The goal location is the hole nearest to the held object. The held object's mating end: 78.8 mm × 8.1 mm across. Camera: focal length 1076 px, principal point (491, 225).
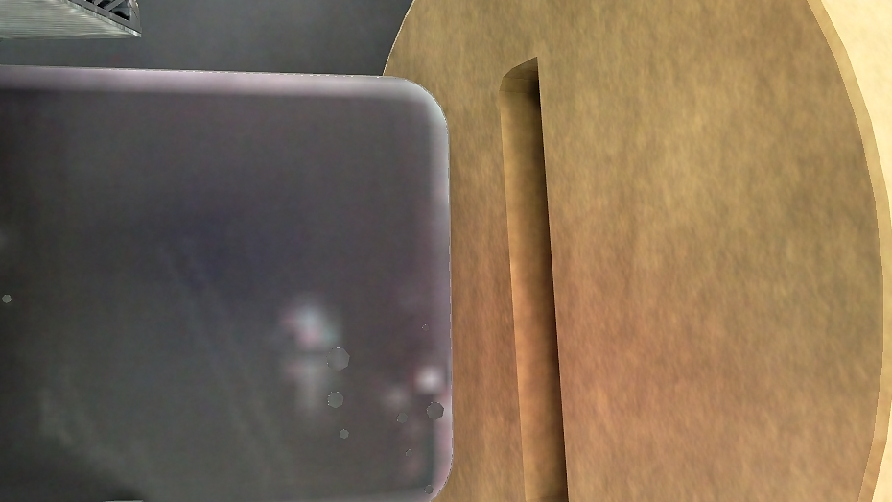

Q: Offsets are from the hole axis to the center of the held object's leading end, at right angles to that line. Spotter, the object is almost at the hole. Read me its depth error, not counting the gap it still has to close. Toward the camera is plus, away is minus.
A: -9.4 mm
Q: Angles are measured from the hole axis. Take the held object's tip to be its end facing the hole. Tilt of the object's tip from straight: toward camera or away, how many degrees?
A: Toward, 17.8°
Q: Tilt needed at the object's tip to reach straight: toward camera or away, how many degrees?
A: Away, 17.8°
